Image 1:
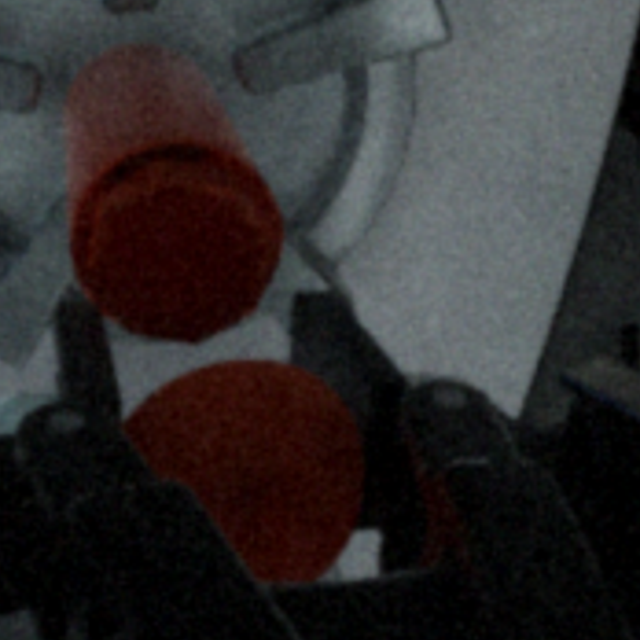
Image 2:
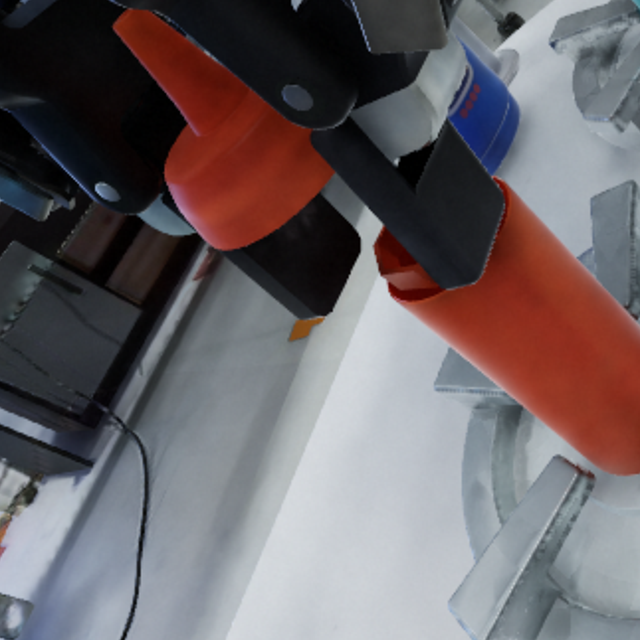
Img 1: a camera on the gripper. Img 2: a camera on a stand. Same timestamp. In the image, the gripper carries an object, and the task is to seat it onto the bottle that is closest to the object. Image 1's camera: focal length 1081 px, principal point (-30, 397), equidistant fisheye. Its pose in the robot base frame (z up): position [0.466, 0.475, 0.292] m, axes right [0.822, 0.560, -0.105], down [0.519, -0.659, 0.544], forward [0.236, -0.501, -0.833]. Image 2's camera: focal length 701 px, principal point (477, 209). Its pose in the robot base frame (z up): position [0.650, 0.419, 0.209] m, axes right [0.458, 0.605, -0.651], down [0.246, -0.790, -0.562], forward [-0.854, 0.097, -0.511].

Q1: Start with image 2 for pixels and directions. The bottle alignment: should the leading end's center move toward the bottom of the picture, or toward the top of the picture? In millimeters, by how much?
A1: Up, 7.8 mm
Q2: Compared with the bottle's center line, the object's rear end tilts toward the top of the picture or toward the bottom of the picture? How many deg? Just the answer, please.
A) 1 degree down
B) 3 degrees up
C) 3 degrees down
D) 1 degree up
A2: B
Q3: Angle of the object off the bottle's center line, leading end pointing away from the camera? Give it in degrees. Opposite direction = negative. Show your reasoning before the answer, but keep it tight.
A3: If it were straight, the object would be seen about 73° from end-on
It's seen about 69° from end-on
Its rear end leans 73 - 69 = 4° nearer to the camera, so its leading end points further from the camera
=> 4
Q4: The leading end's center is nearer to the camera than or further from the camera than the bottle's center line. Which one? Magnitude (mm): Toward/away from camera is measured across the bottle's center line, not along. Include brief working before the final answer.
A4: Image 2: leading end at (285, 164), bottle at (422, 216)
Image 1: leading end at (232, 470), bottle at (181, 263)
Let g be the gap along the axis, d the offset away from image 2's camera, and s the offset downward in image 2
s ≈ 7.8 mm
In image 2 it looks 23.2 mm out along the axis: 0.89 g + 0.46 d - 0.01 s = 23.2
In image 1 it looks 28.3 mm out along the axis: 0.44 g - 0.67 d + 0.6 s = 28.3
Solving: g = 33.1 mm, d = -13.5 mm
=> Nearer, 13.5 mm
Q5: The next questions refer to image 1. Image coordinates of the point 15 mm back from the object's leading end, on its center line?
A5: (255, 543)
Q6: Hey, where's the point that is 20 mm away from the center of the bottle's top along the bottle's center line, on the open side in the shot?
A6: (190, 327)
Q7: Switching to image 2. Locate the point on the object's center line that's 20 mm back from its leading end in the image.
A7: (188, 82)
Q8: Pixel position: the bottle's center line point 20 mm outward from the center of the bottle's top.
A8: (350, 159)
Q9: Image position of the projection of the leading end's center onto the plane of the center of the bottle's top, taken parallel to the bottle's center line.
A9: (423, 267)
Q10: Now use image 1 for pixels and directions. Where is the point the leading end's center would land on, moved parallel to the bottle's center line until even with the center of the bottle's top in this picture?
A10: (212, 345)
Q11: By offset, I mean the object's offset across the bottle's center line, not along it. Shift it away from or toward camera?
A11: Toward
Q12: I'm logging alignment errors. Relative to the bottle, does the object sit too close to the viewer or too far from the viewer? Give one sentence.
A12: It sits too far from the viewer.
